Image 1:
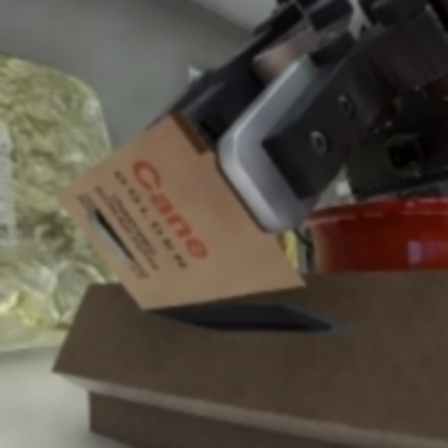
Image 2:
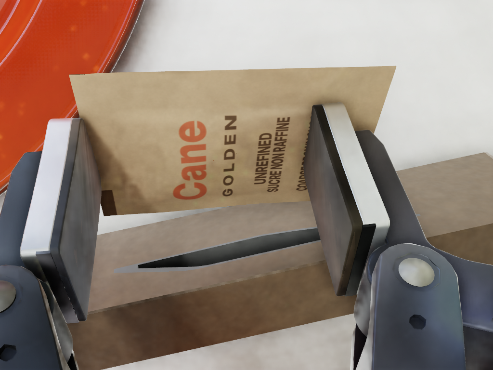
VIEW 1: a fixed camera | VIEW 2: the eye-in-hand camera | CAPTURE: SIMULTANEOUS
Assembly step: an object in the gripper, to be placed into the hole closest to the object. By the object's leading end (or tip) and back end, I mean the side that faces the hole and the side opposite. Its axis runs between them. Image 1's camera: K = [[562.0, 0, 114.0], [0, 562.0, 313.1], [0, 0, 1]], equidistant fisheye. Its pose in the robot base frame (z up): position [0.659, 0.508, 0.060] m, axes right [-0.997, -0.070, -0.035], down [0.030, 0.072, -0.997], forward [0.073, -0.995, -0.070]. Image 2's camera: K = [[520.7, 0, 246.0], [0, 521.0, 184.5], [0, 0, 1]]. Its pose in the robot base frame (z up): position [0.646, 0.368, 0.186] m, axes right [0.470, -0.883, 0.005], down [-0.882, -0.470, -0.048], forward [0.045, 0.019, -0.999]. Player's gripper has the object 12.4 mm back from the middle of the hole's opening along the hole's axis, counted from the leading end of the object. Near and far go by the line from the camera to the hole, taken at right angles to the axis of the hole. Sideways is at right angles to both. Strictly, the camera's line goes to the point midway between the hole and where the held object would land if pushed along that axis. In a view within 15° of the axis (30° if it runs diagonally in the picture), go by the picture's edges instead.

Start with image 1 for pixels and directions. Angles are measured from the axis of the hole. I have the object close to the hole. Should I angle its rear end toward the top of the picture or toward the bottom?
Bottom
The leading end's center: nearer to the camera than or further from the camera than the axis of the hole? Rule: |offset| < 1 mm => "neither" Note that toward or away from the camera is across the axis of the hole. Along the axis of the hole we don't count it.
nearer
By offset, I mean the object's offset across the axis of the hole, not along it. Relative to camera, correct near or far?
Far
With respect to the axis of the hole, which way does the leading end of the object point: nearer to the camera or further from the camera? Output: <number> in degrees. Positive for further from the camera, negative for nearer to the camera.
-18
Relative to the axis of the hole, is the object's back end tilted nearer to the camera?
no
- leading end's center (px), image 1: (209, 300)
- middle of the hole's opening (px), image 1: (221, 317)
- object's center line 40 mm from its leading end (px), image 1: (108, 168)
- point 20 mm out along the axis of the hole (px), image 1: (172, 281)
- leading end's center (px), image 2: (231, 206)
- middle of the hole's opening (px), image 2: (266, 243)
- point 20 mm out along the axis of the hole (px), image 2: (254, 177)
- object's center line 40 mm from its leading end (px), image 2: (238, 79)
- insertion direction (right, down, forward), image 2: [0.17, 0.87, 0.47]
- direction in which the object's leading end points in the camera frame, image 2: [-0.05, 0.66, 0.75]
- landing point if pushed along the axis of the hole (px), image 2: (240, 245)
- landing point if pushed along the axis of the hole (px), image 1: (239, 322)
